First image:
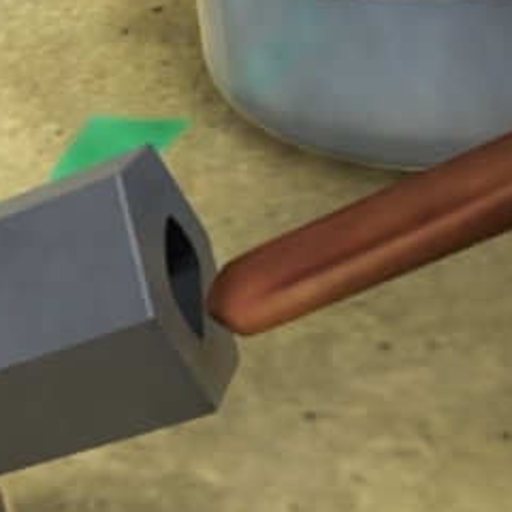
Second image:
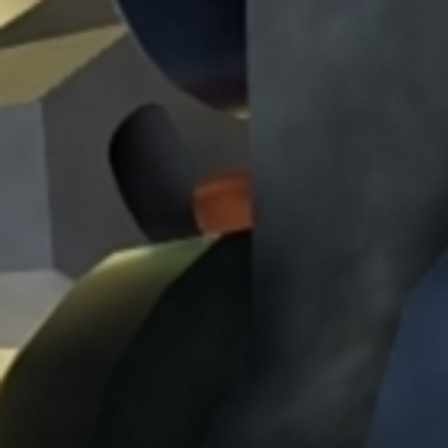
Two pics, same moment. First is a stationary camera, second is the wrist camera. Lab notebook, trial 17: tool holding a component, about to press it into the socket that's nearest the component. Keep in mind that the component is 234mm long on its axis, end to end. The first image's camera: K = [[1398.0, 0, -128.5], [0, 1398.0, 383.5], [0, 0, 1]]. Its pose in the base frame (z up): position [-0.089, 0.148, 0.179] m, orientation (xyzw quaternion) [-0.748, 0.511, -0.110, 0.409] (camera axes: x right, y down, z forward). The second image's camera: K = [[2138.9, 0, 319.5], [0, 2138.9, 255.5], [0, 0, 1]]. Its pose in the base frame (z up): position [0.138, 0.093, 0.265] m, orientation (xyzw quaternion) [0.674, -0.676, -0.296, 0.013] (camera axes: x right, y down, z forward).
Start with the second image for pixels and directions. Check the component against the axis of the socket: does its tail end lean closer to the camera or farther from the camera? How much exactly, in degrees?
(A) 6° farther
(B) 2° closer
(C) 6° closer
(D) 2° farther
C

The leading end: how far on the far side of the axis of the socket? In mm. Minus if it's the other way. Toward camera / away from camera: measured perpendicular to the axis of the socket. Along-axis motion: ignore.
+4.3

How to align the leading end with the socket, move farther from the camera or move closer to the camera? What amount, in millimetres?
4.3 mm closer

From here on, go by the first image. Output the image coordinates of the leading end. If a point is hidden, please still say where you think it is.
(209, 311)

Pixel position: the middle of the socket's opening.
(184, 272)

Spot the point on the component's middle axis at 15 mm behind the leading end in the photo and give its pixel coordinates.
(321, 261)

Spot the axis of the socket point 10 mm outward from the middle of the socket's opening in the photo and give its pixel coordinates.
(258, 247)

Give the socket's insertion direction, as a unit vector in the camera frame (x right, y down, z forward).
[-0.83, 0.29, 0.48]

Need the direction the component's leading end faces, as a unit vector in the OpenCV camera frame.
[-0.78, 0.37, 0.50]

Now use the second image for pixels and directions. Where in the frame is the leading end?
(206, 222)

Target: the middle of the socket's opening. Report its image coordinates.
(158, 180)

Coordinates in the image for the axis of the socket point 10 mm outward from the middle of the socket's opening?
(215, 174)

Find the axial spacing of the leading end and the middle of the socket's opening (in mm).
2.6

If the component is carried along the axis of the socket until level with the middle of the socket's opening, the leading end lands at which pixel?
(192, 224)

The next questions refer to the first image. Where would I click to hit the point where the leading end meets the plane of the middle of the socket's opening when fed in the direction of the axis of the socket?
(189, 317)

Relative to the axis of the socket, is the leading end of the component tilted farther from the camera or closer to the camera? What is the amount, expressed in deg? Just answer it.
1° farther
